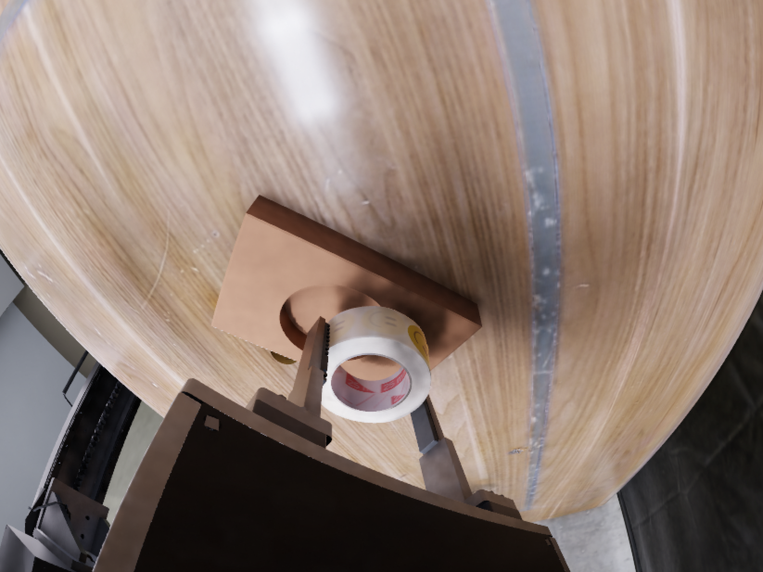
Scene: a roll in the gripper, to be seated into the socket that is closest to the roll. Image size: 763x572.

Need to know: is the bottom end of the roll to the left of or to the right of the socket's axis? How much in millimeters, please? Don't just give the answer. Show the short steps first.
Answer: Leading end at (372, 351), socket at (333, 327)
Gap along the axis ≈ 16.1 mm
Pushed straight in, it lands at (374, 331)
Its miss has a component of 40.6 px right
Scale that way ≈ 1.57 px/mm
Offset = 40.6 / 1.57 = 25.9 mm
=> 25.9 mm right
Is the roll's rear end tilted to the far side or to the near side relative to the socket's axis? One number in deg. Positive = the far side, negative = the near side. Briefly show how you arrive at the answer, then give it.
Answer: If it were straight, the roll would be seen about 51° from end-on
It's seen about 39° from end-on
Its rear end leans 51 - 39 = 12° to the near side, so its leading end points to the far side
=> -12
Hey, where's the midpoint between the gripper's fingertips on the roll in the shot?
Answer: (369, 359)
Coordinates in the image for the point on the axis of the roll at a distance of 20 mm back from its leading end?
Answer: (371, 373)
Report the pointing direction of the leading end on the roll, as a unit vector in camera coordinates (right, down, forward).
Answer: [0.01, -0.53, 0.85]
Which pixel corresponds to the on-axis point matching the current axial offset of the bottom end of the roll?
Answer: (330, 346)
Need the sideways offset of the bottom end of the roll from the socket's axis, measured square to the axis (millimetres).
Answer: 25.8
